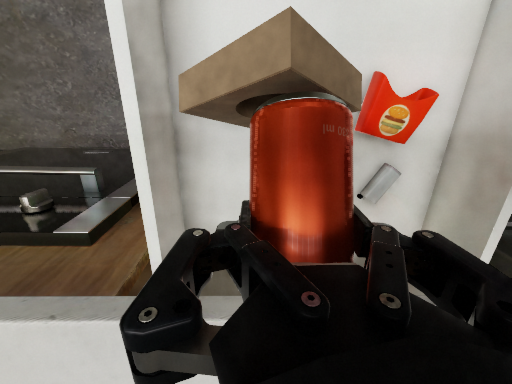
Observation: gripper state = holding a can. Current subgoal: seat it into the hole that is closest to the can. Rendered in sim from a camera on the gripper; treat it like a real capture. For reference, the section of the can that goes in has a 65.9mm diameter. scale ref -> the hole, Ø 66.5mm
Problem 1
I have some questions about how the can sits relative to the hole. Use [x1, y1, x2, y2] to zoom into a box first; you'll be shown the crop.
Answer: [170, 40, 470, 340]
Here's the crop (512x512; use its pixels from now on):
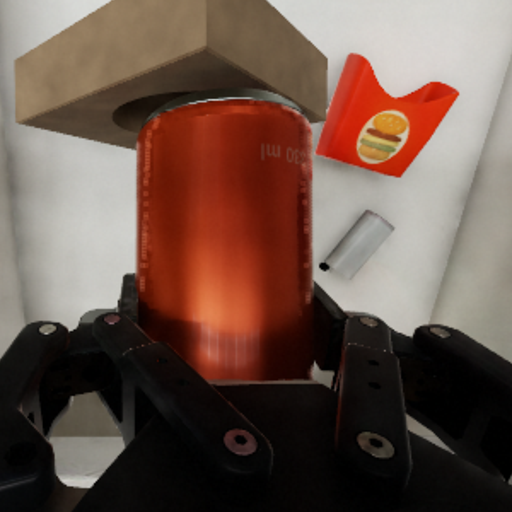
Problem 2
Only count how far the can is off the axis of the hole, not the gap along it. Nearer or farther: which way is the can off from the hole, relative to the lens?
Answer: Nearer
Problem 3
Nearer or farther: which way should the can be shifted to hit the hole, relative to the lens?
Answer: Farther
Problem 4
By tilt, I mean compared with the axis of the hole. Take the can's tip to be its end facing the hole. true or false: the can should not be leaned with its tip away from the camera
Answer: true
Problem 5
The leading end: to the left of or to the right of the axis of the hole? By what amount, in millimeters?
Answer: 15 mm right
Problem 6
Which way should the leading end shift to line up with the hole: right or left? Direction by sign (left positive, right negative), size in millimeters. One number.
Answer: 15
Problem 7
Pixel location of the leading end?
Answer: [220, 117]
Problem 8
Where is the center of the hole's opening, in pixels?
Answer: [184, 118]
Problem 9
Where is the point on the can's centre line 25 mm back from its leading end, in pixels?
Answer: [220, 180]
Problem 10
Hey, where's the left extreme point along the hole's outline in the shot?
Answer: [113, 121]
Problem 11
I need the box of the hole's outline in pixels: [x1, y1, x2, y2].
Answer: [111, 91, 259, 136]
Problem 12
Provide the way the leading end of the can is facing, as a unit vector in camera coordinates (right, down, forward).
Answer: [0.00, -1.00, 0.03]
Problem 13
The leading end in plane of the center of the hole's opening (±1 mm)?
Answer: No
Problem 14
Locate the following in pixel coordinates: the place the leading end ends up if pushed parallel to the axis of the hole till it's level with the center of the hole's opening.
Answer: [220, 96]
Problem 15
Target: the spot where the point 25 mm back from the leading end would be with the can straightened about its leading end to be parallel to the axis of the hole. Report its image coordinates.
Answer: [220, 181]
